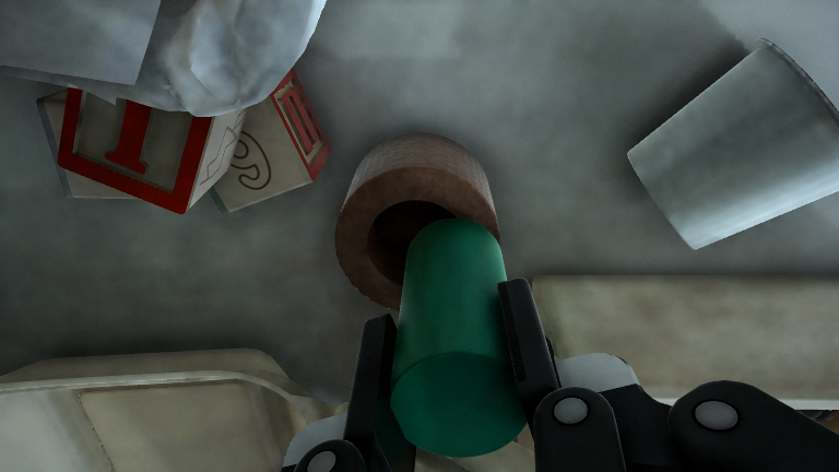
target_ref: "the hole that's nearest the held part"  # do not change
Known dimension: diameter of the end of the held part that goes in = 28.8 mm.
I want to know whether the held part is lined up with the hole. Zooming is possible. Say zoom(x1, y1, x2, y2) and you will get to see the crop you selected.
zoom(290, 150, 610, 470)
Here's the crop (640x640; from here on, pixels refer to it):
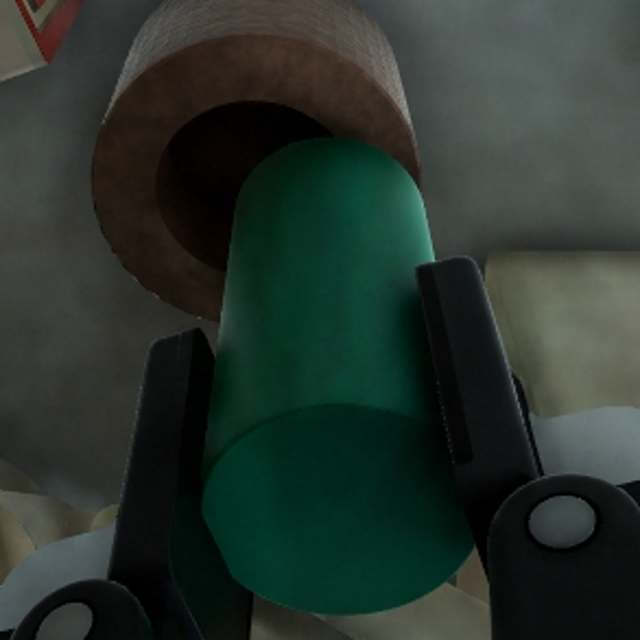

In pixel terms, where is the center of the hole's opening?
(255, 193)

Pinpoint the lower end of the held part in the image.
(329, 221)

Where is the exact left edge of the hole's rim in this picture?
(154, 193)

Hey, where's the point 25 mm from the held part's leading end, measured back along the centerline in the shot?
(334, 317)

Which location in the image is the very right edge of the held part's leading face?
(425, 221)

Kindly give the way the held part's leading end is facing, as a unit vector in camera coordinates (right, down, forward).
[0.03, -0.46, 0.89]

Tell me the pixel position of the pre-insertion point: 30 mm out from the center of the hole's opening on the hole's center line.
(249, 308)

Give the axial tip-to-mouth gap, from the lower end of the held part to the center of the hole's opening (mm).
0.4

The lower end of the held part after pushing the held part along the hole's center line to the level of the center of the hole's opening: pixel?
(329, 220)

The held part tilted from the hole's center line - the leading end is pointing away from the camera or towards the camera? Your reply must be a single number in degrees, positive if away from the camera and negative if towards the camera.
0

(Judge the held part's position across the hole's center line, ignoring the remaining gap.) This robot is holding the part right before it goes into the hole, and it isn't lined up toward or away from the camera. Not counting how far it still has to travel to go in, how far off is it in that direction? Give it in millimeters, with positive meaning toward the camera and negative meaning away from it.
-4.7 mm

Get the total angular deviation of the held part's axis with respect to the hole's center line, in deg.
0
